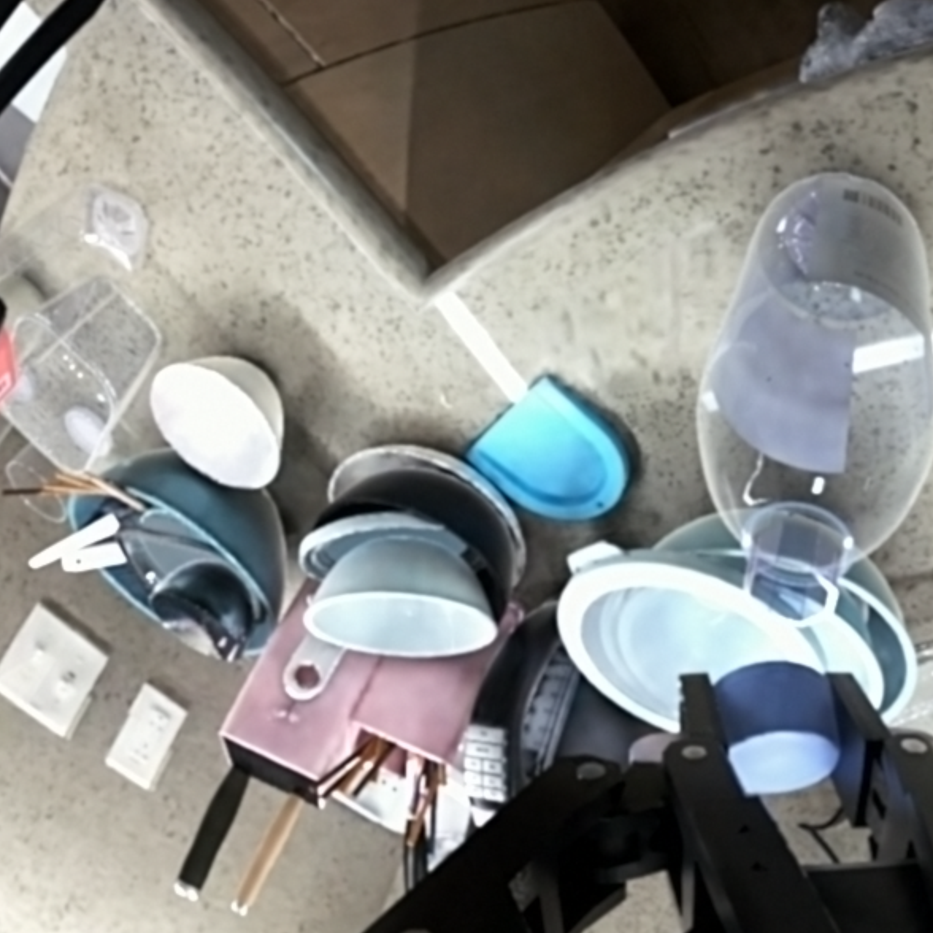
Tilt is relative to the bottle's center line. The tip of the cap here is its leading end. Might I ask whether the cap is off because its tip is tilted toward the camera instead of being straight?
No
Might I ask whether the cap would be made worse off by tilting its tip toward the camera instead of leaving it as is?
No
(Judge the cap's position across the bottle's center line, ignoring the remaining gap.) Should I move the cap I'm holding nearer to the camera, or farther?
I should move it nearer.
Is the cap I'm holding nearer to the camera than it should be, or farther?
It's farther than it should be.
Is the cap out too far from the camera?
Yes
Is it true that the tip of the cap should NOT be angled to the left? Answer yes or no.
yes
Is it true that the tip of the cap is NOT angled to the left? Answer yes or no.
no
